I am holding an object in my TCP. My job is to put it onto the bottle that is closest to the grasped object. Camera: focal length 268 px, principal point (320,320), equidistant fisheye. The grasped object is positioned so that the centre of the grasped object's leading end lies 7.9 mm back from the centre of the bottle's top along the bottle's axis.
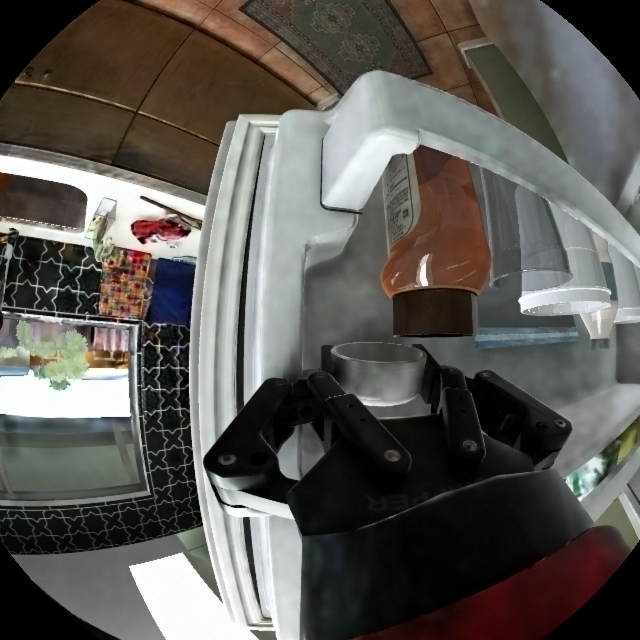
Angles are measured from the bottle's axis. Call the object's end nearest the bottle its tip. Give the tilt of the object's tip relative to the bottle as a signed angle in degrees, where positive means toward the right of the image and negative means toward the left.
+3°
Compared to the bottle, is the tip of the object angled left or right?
Right.
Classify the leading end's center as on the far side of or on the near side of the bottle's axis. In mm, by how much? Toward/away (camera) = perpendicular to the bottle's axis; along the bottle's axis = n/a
Unclear from this view: probably between 6.0 mm to the near side and 15.0 mm to the far side. I'd look again from closer, or from another side.
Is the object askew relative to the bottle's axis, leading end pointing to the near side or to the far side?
near side
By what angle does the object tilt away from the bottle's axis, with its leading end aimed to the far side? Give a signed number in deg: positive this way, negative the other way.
-11
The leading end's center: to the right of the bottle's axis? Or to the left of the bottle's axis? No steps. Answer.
left
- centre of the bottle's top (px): (435,336)
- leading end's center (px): (378,350)
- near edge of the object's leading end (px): (372,362)
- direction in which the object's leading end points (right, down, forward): [0.02, -0.99, -0.10]
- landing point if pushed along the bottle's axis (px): (379,336)
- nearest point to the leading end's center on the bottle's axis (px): (435,351)
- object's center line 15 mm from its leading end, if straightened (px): (378,377)
